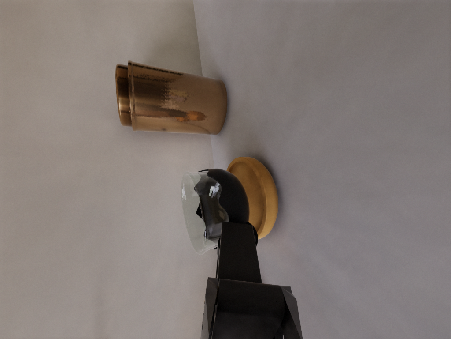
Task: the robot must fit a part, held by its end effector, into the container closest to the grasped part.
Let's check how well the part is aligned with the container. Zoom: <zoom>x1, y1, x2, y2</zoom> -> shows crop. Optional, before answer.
<zoom>190, 110, 330, 250</zoom>
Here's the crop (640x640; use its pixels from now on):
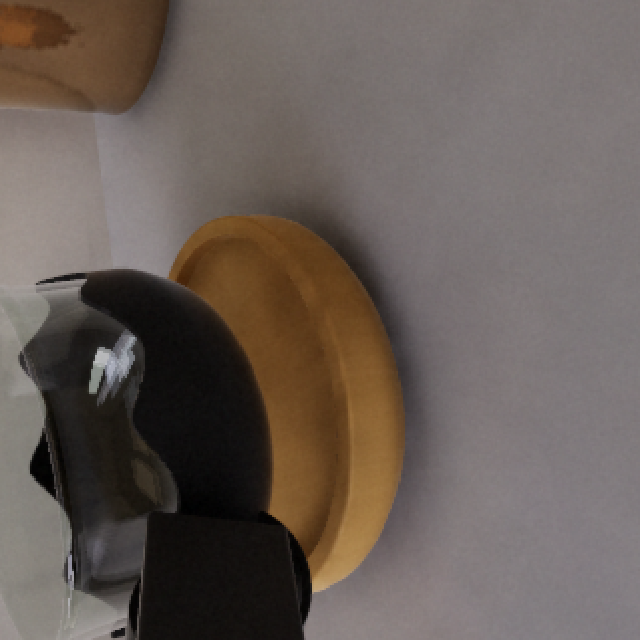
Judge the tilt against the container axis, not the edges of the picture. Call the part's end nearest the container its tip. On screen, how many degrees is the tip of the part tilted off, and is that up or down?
4°, up
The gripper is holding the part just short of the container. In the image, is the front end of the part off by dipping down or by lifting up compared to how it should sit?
up
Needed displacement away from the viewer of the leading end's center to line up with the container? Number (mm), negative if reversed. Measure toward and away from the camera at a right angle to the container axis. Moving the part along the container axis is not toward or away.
9.3
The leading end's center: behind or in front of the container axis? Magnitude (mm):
9.3 mm in front
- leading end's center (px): (207, 420)
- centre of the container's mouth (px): (231, 402)
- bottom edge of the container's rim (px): (257, 578)
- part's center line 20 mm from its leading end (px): (128, 438)
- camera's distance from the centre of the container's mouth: 19.9 cm
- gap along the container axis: 12.2 mm
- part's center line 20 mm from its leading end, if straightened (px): (127, 431)
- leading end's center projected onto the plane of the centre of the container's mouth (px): (252, 413)
